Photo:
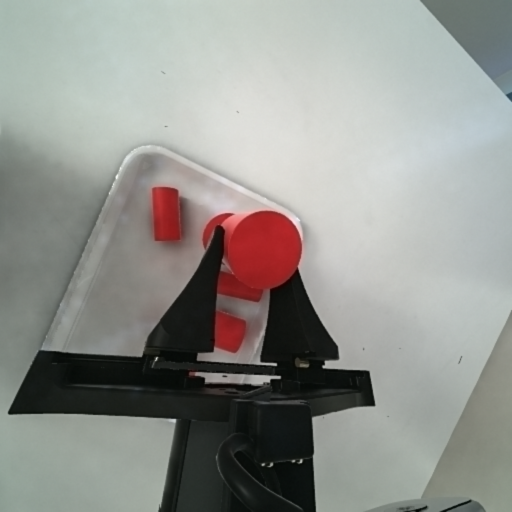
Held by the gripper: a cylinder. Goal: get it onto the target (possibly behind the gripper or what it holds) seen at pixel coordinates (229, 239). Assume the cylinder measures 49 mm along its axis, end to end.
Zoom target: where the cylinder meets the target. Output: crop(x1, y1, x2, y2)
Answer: crop(170, 180, 300, 310)
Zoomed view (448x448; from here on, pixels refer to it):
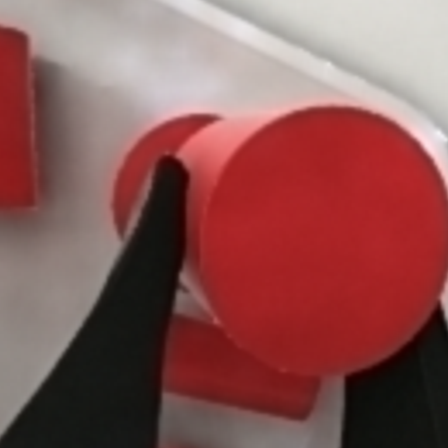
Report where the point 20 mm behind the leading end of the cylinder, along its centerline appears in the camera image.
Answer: [282, 224]
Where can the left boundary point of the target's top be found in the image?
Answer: [111, 204]
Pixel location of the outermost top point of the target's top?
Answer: [203, 112]
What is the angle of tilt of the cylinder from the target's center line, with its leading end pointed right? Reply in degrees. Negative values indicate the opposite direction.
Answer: -6.4
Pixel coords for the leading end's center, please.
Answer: [256, 214]
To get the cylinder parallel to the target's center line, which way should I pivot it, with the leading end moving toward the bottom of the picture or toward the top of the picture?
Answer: down
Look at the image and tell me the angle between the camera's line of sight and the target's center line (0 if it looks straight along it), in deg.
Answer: 4.6
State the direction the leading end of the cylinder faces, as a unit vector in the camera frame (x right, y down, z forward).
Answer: [-0.31, -0.16, 0.94]
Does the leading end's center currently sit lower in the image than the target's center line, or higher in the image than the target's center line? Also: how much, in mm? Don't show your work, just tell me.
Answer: 2.3 mm lower
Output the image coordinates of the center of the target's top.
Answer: [204, 204]
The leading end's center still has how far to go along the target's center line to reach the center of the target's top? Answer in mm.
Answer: Unclear from nearly end-on: about 15 to 34 mm. A side view would help.
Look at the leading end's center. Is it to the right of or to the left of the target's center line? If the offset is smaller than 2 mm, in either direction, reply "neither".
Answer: right
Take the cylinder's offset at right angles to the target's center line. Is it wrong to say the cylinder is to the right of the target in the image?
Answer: No
